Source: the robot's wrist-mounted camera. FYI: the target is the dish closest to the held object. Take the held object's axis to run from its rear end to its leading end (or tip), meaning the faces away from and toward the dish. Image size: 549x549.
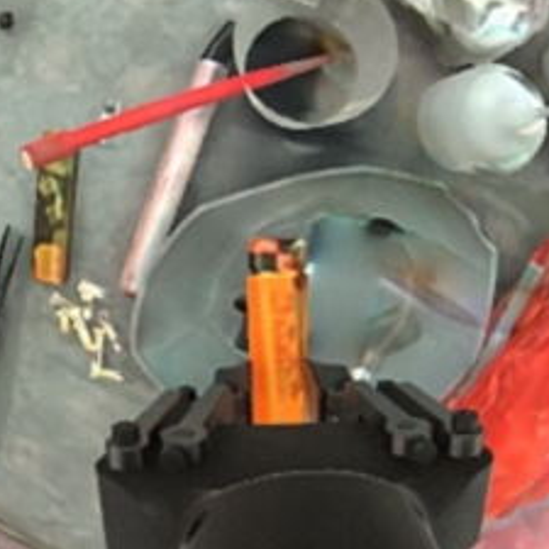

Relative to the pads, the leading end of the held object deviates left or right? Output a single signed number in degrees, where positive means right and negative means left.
0
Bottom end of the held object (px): (277, 332)
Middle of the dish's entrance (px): (320, 315)
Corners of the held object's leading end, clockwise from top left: (247, 236), (306, 235), (304, 418), (250, 419)
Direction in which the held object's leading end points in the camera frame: [0.03, -0.15, 0.99]
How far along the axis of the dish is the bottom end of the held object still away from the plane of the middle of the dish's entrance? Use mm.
Hard to tell at this size: probably 5 to 30 mm. A closer look would help.
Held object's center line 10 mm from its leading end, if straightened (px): (278, 340)
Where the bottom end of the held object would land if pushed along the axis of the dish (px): (276, 326)
